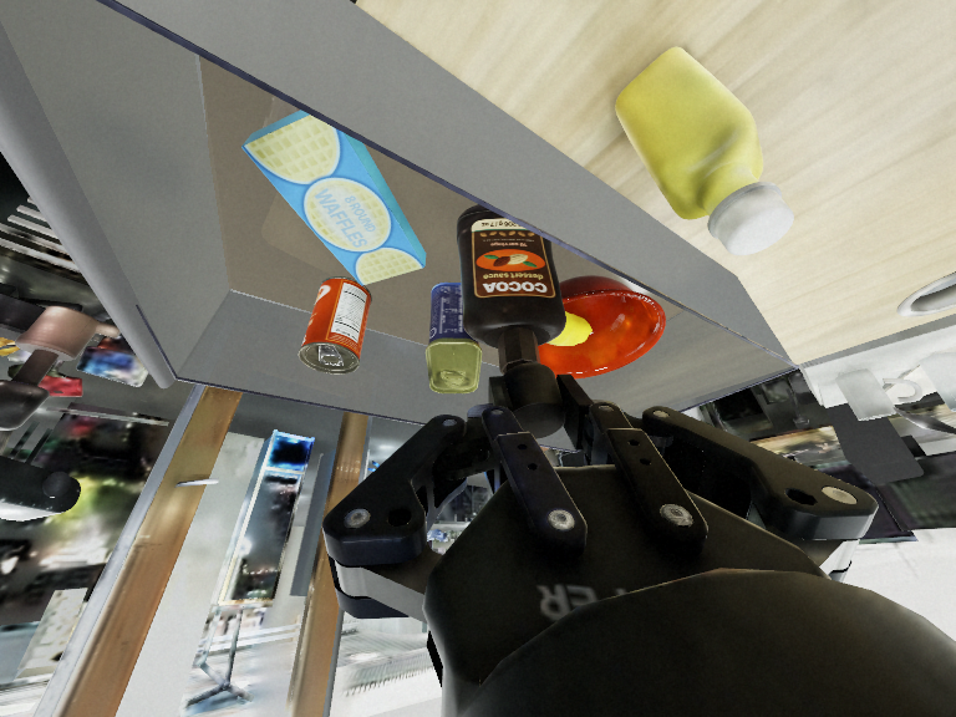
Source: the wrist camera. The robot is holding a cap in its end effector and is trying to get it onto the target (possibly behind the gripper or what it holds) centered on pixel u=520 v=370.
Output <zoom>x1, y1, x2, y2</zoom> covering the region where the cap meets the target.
<zoom>450, 310, 620, 480</zoom>
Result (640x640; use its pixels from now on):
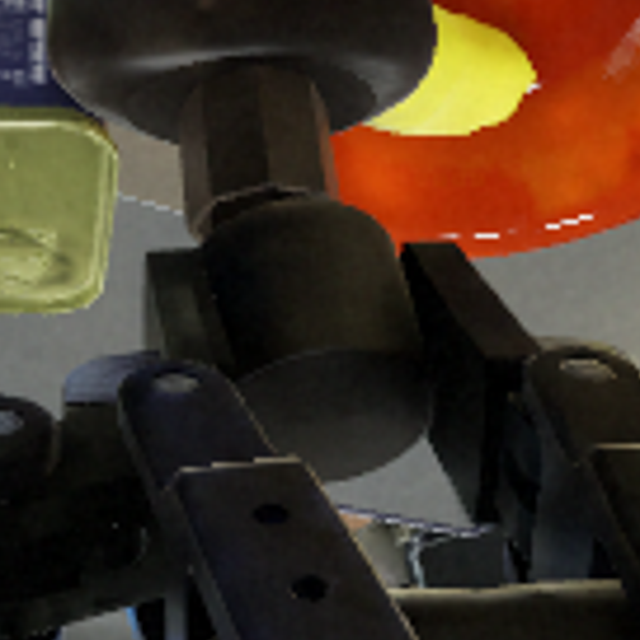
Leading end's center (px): x=289, y=273
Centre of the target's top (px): x=265, y=225
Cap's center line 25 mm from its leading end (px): x=320, y=416
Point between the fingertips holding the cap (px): x=294, y=311
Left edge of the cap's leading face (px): x=183, y=289
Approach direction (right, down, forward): [-0.03, -0.84, 0.54]
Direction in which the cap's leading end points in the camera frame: [-0.04, -0.68, 0.73]
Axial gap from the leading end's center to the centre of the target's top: 0.0179 m
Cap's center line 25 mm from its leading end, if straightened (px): x=312, y=440
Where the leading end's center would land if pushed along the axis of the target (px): x=276, y=169
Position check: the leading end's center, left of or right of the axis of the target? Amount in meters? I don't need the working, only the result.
Right, 0.0027 m
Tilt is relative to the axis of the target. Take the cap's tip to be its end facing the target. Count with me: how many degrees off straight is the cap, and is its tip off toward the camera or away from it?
14.1 degrees, away from the camera.
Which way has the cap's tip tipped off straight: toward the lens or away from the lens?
Away from the lens, by 14.1°.
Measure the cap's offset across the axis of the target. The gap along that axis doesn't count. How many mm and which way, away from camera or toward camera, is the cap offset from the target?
16.5 mm toward the camera.
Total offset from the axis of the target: 0.0167 m
